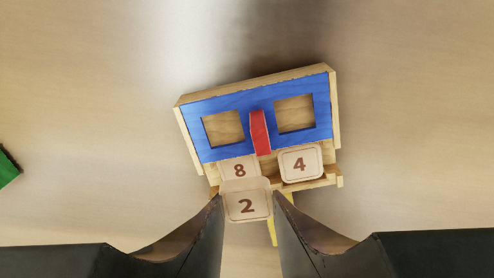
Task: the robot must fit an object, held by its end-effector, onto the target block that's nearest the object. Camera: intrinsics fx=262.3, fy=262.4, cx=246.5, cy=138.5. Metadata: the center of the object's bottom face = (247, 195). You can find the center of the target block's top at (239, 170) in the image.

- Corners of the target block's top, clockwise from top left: (213, 157), (255, 148), (263, 182), (224, 189)
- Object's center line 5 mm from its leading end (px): (247, 202)
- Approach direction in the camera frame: [-0.01, -0.48, 0.88]
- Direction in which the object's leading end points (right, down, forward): [-0.02, -0.56, 0.83]
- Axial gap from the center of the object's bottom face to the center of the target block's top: 32.2 mm
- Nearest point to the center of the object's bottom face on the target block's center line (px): (238, 202)
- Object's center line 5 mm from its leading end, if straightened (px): (247, 201)
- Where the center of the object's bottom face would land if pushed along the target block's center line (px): (246, 163)
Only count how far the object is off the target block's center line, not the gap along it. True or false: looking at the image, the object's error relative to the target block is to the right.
True
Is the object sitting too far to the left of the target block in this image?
No
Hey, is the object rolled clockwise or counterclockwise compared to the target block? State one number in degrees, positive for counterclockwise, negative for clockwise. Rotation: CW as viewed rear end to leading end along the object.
-4
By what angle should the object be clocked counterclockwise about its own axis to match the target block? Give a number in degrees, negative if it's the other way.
4
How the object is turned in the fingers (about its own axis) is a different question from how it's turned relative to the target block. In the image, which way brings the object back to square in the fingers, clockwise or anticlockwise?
clockwise
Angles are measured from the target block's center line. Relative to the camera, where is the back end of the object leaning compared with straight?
Away from the camera
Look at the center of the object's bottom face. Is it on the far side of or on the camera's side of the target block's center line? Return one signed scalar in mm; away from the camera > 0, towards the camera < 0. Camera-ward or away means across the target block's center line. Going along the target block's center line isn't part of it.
-5.4
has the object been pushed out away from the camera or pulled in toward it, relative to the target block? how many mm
pulled in toward the camera, 5.4 mm
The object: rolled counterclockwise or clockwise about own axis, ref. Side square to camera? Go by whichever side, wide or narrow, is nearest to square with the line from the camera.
Counterclockwise
